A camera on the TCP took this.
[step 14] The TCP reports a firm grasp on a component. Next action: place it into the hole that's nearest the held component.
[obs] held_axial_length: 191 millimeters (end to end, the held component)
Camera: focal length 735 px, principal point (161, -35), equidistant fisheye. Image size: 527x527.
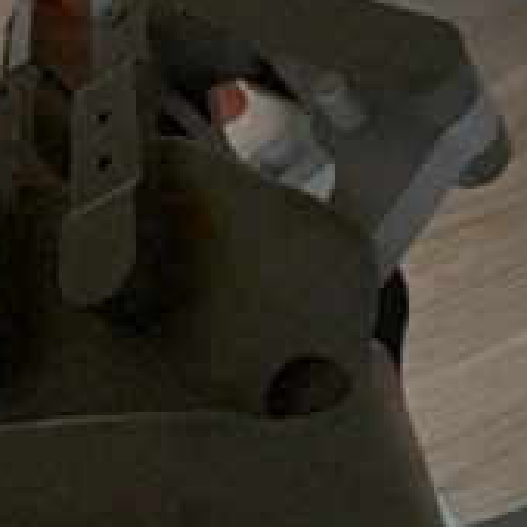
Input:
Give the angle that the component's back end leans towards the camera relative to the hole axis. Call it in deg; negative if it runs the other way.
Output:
10
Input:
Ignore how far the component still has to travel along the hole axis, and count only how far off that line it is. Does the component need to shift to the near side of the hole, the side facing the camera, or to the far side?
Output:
near
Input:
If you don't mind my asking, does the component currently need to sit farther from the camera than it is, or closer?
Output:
closer
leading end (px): (230, 115)
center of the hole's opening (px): (283, 157)
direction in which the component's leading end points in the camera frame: [0.55, 0.56, 0.62]
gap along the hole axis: 19 mm
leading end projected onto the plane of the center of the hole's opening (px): (267, 142)
